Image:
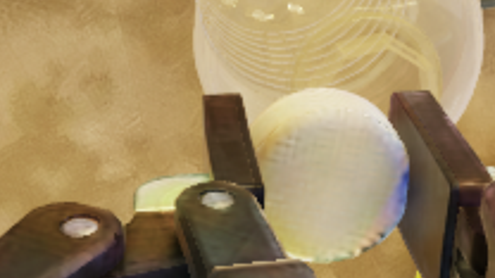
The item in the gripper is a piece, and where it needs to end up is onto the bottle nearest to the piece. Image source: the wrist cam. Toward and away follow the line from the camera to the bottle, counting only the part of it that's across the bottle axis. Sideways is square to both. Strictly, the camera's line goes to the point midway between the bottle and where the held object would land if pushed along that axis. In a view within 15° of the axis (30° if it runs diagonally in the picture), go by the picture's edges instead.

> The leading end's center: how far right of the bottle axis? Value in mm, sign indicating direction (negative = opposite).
-14
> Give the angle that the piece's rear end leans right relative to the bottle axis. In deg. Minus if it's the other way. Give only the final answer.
1
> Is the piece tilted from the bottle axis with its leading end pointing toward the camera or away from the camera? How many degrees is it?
1 degree toward
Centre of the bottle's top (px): (376, 103)
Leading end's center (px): (317, 165)
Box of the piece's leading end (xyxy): [235, 87, 399, 239]
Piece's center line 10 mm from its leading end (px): (328, 188)
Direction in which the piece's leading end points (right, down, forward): [-0.02, -0.34, 0.94]
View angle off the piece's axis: 25 degrees
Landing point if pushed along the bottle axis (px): (309, 143)
